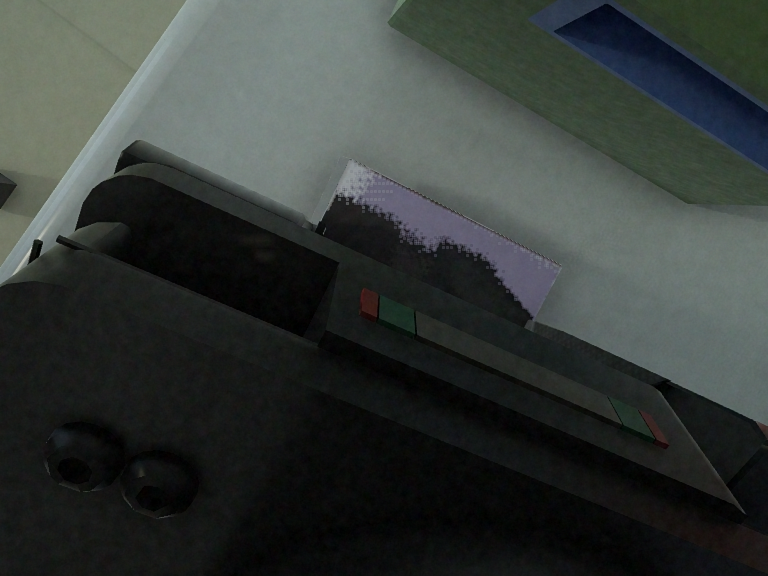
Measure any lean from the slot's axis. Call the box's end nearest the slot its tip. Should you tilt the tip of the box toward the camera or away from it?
away

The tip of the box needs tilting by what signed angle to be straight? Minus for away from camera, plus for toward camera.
-5°

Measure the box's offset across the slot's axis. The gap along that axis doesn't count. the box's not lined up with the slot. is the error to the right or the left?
to the left

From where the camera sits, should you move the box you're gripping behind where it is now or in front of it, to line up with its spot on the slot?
In front

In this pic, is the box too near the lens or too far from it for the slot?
Too far

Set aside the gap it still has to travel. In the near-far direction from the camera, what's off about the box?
It's too far from the camera.
